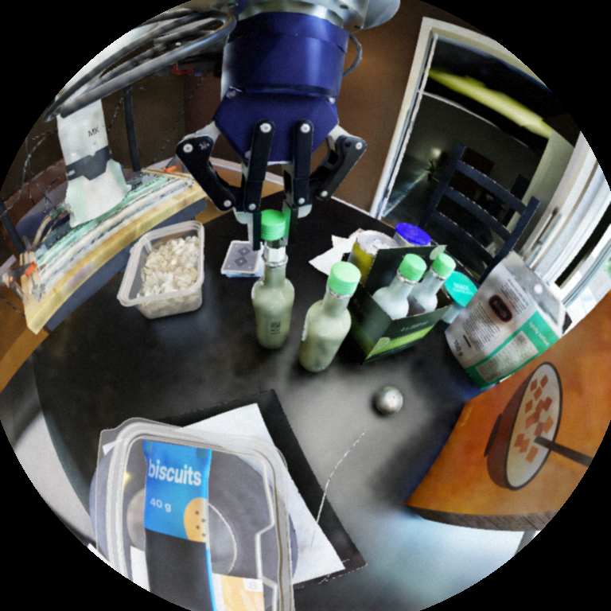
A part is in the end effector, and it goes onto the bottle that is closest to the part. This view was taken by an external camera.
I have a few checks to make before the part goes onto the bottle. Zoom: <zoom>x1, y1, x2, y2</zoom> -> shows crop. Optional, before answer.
<zoom>220, 180, 320, 280</zoom>
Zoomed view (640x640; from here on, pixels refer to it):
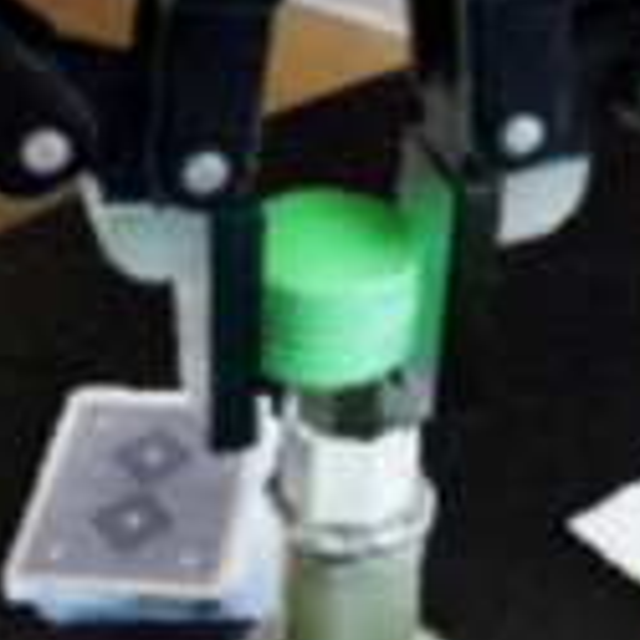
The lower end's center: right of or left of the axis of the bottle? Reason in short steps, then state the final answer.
Lower end at [319, 336], bottle at [352, 405]
Gap along the axis ≈ 9.4 mm
Pushed straight on, it lands at [317, 391]
Its miss has a component of 35.8 px left
Scale that way ≈ 7.11 px/mm
Offset = 35.8 / 7.11 = 5.0 mm
So: Left
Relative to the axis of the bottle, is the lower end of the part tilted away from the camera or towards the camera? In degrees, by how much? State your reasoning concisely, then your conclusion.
Lower end at [319, 336]
10 mm back along its center line: [323, 278]
If it were straight, that would be at [321, 275]
The difference has a component of 3.3 px towards the camera
At about 3.8 px/mm, that's 3.3 / 3.8 = 0.9 mm
Its tail end leans asin(0.9 / 10) = 5° that way, so its lower end points away from the camera
So: Away, 5 degrees
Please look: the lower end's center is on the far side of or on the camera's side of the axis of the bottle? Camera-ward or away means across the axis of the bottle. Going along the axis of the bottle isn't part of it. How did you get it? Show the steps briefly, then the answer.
Lower end at [319, 336], bottle at [352, 405]
Gap along the axis ≈ 9.4 mm
Pushed straight on, it lands at [317, 391]
Its miss has a component of 13.4 px away from the camera
Scale that way ≈ 4.1 px/mm
Offset = 13.4 / 4.1 = 3.3 mm
So: Far side
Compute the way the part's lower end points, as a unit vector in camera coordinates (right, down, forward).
[-0.16, 0.54, 0.82]
